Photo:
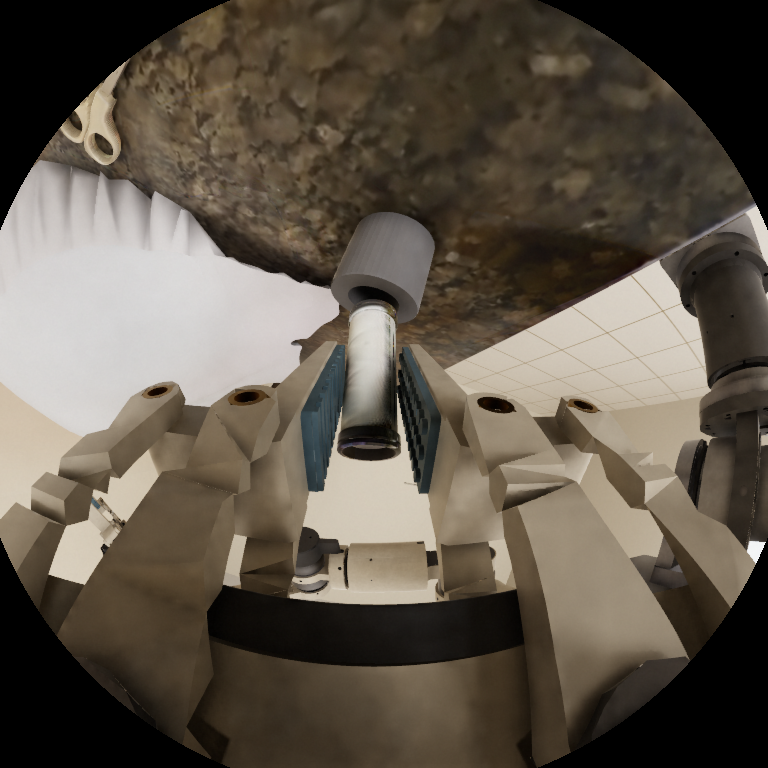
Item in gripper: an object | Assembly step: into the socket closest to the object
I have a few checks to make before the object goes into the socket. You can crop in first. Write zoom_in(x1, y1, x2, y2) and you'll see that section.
zoom_in(290, 250, 550, 510)
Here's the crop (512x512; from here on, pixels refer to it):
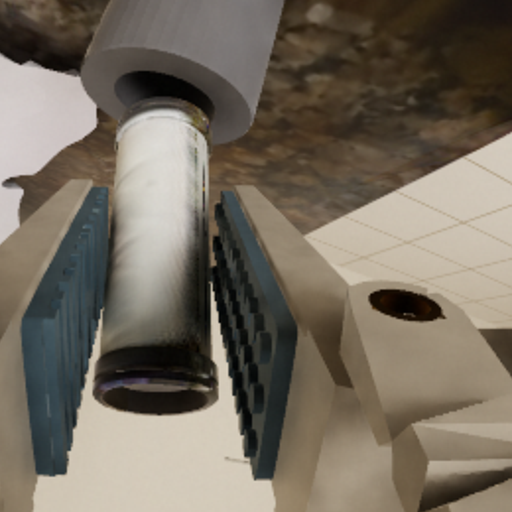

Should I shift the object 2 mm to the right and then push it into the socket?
No. That move goes the wrong way. Swing the object's tail end 11 deg to the left and 20 deg away from the viewer, pivoting on its leading end. Shift the object 2 mm to the left. Then push it straight in.
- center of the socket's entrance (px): (164, 101)
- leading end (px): (164, 130)
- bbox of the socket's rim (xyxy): [114, 70, 215, 128]
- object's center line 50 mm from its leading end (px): (157, 351)
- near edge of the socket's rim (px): (172, 75)
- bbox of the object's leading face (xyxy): [117, 95, 211, 160]
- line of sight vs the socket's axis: 62 deg
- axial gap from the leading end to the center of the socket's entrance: 7 mm
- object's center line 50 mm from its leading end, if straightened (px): (92, 358)
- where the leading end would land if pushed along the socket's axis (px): (173, 102)
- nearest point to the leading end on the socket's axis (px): (154, 128)
